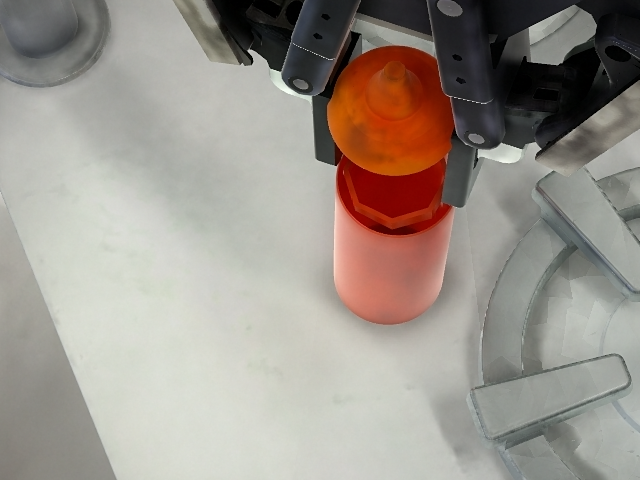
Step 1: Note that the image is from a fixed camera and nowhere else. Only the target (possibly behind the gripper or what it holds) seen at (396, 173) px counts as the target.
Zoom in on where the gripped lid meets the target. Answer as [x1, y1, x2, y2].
[240, 70, 490, 320]
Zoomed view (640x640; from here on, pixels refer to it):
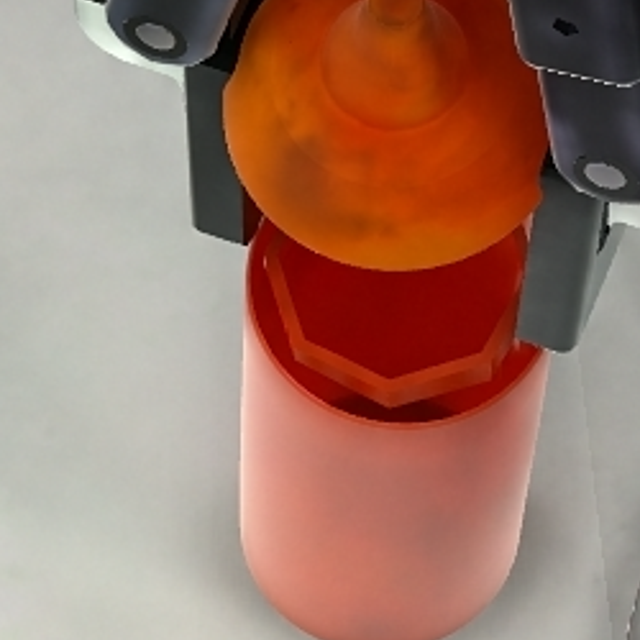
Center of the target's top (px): [401, 263]
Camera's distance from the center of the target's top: 47.9 cm

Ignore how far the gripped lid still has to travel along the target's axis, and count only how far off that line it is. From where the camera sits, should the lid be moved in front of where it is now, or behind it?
in front
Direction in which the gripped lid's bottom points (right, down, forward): [0.09, 0.29, 0.95]
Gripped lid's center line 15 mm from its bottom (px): [390, 51]
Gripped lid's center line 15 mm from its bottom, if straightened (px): [393, 41]
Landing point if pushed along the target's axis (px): [407, 237]

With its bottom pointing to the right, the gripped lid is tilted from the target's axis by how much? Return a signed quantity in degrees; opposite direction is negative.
1
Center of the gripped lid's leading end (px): [398, 106]
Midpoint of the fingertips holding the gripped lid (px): [410, 217]

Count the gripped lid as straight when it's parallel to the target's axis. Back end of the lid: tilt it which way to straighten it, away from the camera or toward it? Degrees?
Away from the camera, 4°

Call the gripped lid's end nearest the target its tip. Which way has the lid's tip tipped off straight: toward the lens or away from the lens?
Away from the lens, by 4°.
